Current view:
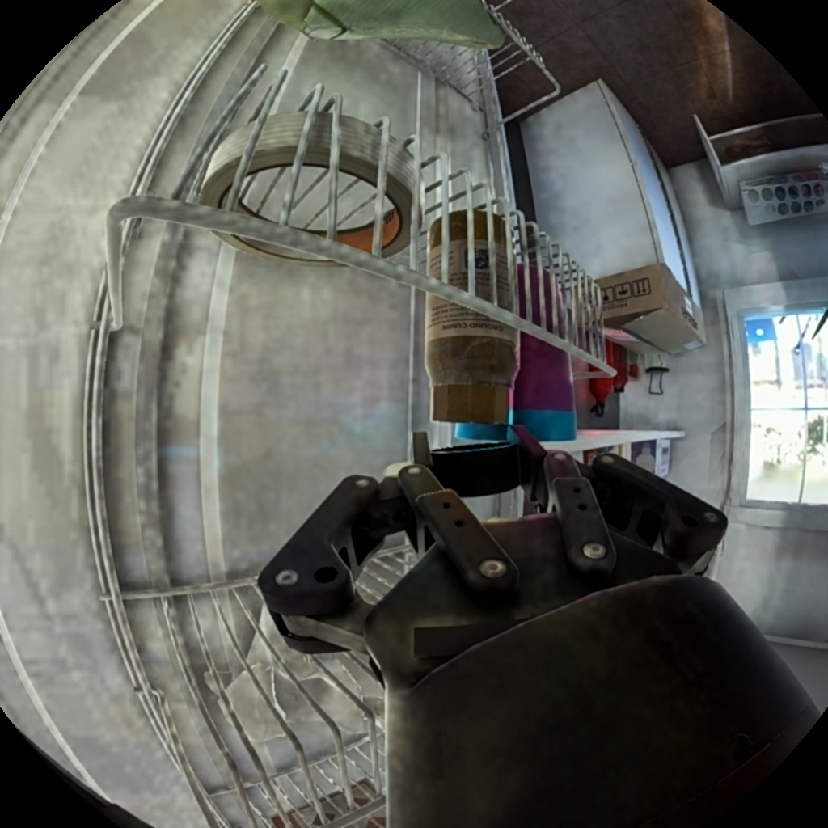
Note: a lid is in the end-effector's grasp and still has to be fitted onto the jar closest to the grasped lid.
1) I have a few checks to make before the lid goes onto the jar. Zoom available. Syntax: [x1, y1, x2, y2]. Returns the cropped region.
[410, 380, 570, 540]
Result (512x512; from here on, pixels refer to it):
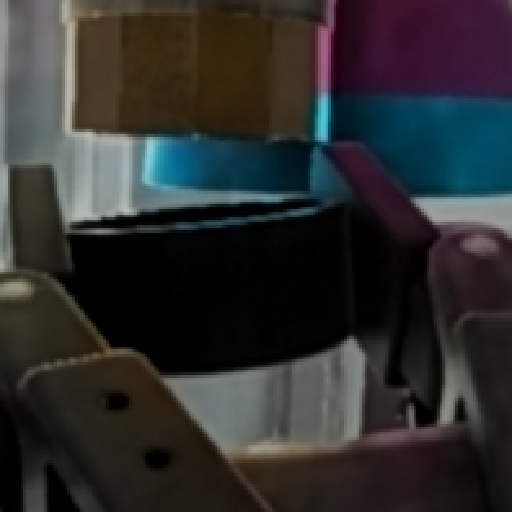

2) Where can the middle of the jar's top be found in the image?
[196, 138]

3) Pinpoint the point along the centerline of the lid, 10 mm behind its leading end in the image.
[203, 282]

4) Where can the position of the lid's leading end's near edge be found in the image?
[197, 225]

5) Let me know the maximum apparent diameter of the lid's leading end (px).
299

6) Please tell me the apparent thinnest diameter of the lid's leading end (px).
20

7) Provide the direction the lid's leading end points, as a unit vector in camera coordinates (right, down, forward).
[-0.09, -0.99, 0.04]

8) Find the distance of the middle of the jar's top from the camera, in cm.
16.1 cm

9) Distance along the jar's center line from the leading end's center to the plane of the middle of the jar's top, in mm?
11 mm

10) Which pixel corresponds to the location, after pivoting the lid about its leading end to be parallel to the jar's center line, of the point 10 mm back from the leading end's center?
[194, 282]

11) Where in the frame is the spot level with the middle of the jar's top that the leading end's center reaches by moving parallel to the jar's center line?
[200, 138]

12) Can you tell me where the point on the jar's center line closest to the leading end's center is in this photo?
[194, 215]

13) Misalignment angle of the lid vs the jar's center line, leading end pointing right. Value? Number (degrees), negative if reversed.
-7

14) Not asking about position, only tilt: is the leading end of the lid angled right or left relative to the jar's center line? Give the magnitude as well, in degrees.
7° left

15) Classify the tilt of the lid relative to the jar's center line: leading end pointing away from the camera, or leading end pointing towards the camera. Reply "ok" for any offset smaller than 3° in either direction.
ok

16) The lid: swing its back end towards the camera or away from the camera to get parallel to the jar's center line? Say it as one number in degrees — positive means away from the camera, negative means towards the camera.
0
